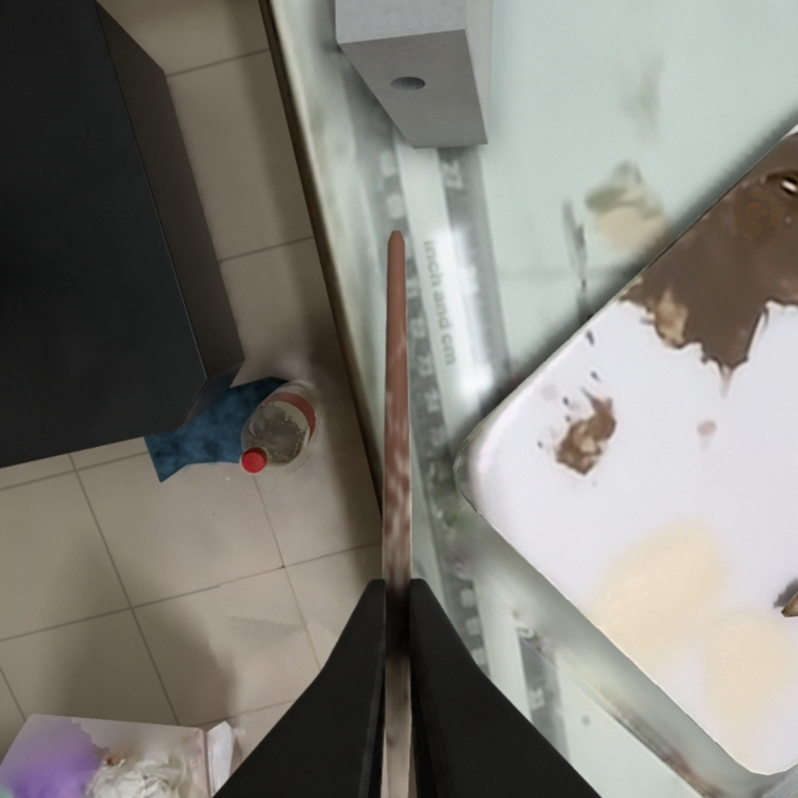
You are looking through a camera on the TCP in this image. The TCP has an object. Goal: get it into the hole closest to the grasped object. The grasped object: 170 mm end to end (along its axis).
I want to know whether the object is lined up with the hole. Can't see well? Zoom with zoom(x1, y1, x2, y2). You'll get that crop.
zoom(180, 0, 640, 460)
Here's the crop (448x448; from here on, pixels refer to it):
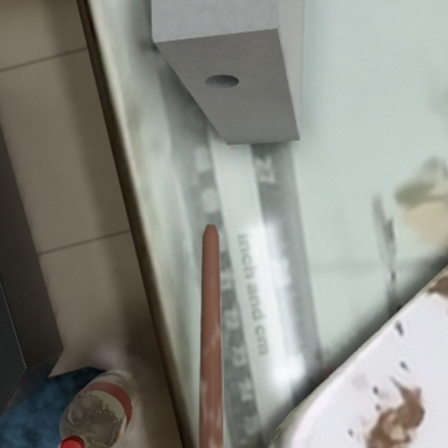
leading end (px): (210, 224)
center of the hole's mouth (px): (222, 81)
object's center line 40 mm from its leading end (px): (211, 433)
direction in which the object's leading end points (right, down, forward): [0.00, -0.98, -0.18]
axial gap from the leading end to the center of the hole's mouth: 23.4 mm
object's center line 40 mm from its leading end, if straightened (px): (211, 432)
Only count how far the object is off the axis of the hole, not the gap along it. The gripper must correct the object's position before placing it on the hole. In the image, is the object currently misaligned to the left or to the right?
To the left
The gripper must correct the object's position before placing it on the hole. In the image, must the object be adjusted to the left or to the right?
To the right
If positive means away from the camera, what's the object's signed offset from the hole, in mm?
+1.7 mm
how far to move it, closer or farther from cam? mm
closer, 1.7 mm
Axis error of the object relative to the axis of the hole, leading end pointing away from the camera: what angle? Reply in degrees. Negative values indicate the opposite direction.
1
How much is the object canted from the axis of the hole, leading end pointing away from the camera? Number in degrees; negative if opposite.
1
